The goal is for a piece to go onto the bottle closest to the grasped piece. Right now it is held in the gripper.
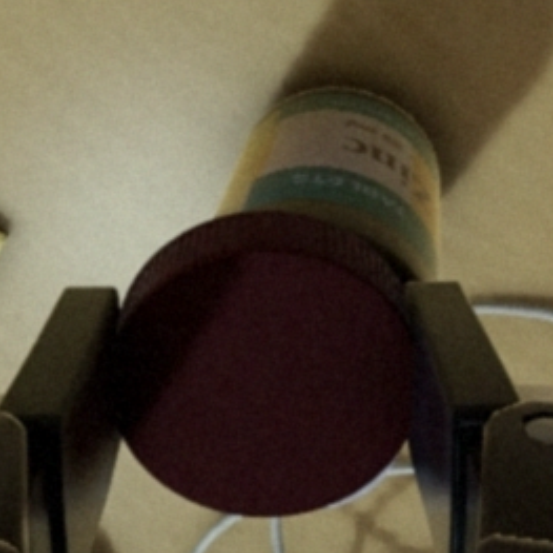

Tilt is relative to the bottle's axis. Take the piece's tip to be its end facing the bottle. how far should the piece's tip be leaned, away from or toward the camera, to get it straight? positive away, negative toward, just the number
-5.6°
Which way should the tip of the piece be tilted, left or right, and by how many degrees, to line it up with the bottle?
Right, 7.8 degrees
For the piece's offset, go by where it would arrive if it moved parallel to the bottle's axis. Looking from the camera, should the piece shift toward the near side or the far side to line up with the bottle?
Far side
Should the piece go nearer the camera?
No
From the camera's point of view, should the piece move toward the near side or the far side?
Toward the far side.
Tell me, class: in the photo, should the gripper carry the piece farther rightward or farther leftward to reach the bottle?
It should carry it farther rightward.
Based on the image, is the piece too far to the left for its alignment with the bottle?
Yes
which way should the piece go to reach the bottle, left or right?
right
